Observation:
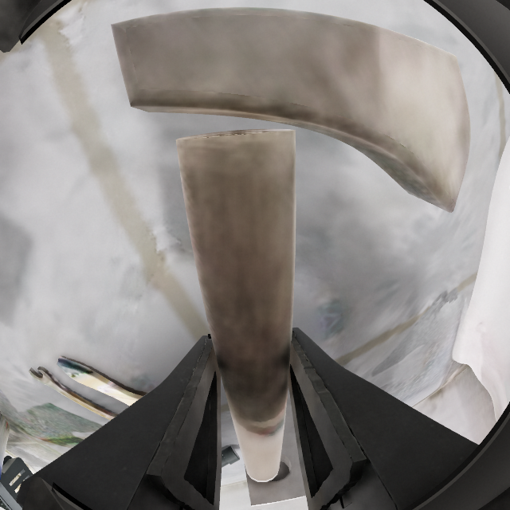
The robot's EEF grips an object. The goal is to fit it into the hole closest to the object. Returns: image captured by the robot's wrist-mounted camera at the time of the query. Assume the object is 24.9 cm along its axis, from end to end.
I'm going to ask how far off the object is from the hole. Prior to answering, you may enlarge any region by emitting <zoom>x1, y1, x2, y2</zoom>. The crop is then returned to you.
<zoom>200, 410, 300, 510</zoom>
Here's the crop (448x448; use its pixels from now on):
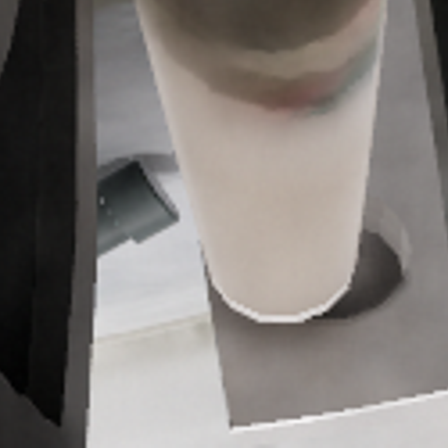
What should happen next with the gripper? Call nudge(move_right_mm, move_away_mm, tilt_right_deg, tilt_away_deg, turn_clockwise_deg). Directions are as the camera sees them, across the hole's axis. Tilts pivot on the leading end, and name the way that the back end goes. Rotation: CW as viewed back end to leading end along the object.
nudge(8.9, 0.7, 0, 0, 0)
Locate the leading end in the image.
(282, 259)
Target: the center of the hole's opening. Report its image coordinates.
(332, 252)
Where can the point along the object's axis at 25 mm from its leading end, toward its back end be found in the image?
(274, 222)
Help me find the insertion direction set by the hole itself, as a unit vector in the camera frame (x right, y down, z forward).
[0.06, 0.87, 0.48]
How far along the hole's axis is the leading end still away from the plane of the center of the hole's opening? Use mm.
Hard to tell at this size: roughly 0 to 5 mm. A closer look would help.
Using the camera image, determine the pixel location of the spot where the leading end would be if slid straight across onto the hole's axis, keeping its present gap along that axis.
(332, 251)
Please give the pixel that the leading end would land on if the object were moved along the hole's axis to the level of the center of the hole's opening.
(282, 260)
